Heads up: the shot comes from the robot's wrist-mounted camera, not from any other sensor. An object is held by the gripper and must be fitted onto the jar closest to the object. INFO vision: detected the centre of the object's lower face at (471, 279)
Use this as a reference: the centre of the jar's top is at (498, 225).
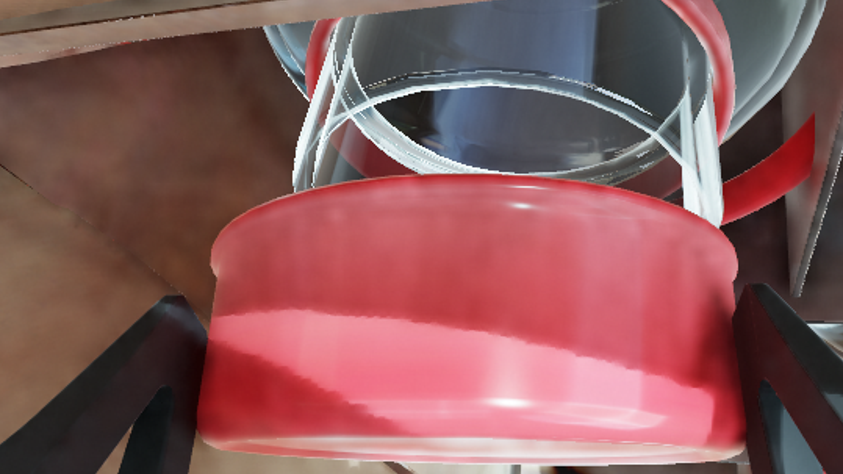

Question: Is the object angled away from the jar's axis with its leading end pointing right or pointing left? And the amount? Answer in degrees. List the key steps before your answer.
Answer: Leading end at (471, 279)
30 mm back along its center line: (469, 419)
If it were straight, that would be at (453, 412)
The difference has a component of 16.9 px right
At about 4.95 px/mm, that's 16.9 / 4.95 = 3.4 mm
Its rear end leans asin(3.4 / 30) = 7° that way, so its leading end points left
Answer: left, 7°
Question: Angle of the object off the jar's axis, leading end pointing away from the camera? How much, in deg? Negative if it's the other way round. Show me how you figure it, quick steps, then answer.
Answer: If it were straight, the object would be seen about 63° from end-on
It's seen about 73° from end-on
Its rear end leans 73 - 63 = 10° away from the camera, so its leading end points towards the camera
Answer: -10
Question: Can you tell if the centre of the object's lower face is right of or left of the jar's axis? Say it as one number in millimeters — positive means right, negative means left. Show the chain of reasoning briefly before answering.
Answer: Leading end at (471, 279), jar at (498, 225)
Gap along the axis ≈ 15.3 mm
Pushed straight on, it lands at (479, 221)
Its miss has a component of 20.2 px left
Scale that way ≈ 4.26 px/mm
Offset = 20.2 / 4.26 = 4.7 mm
Answer: -4.7
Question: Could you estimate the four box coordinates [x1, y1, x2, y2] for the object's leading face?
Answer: [213, 171, 736, 332]
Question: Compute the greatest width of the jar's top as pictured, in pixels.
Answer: 431 px
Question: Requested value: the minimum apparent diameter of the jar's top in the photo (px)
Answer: 236 px
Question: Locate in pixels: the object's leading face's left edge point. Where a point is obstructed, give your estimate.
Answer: (225, 274)
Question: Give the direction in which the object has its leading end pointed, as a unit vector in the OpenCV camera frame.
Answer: [0.02, -0.93, 0.38]
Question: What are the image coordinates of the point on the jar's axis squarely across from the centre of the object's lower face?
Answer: (492, 283)
